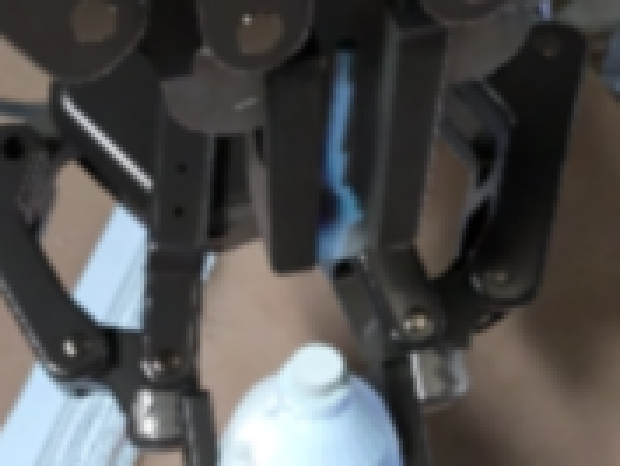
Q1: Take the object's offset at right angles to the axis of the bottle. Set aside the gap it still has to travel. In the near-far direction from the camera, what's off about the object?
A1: It's too far from the camera.
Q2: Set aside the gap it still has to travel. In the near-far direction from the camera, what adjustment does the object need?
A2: Move it nearer the camera.
